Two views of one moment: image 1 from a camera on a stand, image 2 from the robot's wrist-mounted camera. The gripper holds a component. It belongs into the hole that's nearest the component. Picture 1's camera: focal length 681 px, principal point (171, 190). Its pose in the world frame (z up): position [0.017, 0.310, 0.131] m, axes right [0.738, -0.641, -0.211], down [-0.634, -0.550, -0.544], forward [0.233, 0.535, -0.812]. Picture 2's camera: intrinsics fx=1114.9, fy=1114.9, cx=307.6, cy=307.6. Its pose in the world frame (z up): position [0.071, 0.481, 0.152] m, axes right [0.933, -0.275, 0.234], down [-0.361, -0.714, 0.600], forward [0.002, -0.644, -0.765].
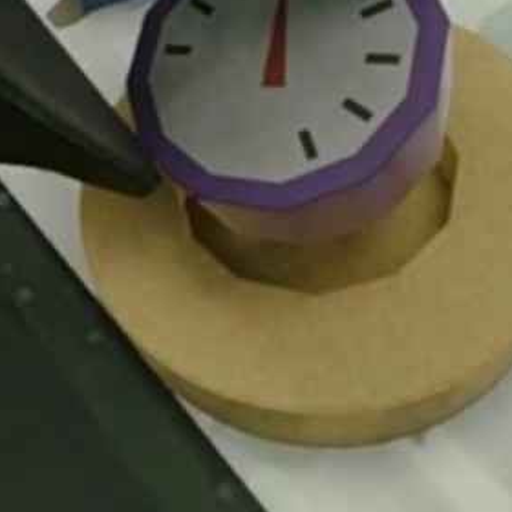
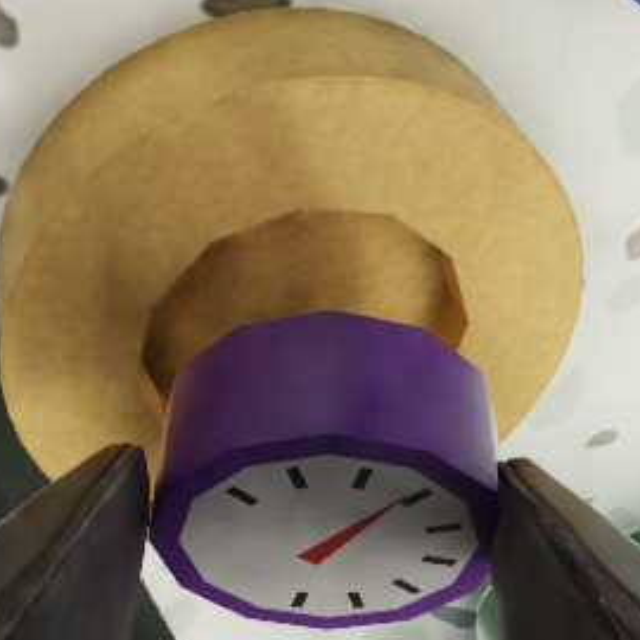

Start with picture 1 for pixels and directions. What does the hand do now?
Tilt the component's tail end 9 deg right and 14 deg away from the camera, pivoting on its leading end. Then guide it straight in.
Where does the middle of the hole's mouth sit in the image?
(310, 166)
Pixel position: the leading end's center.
(301, 111)
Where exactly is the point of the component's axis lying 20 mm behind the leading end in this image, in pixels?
(273, 54)
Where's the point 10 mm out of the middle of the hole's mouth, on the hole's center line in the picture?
(307, 134)
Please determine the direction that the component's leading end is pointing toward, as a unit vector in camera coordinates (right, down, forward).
[0.36, 0.31, 0.88]
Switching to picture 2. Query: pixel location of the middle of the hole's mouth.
(306, 350)
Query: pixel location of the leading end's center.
(329, 422)
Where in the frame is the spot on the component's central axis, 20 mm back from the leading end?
(328, 543)
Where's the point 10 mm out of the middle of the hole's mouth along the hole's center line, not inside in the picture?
(322, 393)
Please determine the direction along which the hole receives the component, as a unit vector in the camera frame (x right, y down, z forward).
[-0.23, -0.60, 0.76]
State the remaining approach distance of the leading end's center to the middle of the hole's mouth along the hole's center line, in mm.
16.6 mm
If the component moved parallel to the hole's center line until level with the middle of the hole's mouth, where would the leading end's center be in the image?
(302, 349)
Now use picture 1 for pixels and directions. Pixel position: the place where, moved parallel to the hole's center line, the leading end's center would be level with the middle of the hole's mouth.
(306, 166)
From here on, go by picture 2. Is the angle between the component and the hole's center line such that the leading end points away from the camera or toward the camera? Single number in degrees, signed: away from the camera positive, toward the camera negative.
-4
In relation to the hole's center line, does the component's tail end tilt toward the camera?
No
